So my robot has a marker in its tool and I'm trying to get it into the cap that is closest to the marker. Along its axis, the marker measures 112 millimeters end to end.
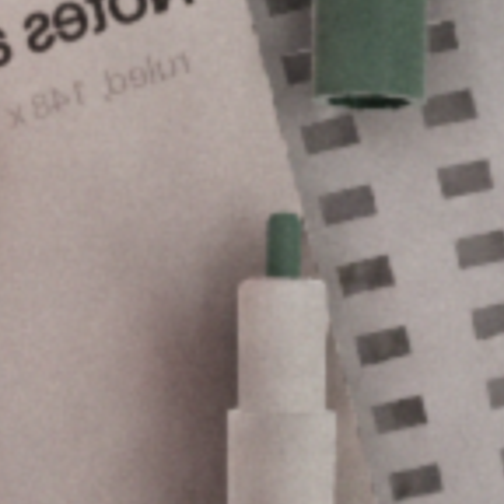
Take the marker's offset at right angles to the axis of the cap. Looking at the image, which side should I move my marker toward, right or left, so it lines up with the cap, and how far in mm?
Right, 10 mm

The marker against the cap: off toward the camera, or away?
toward the camera

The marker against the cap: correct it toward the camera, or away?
away
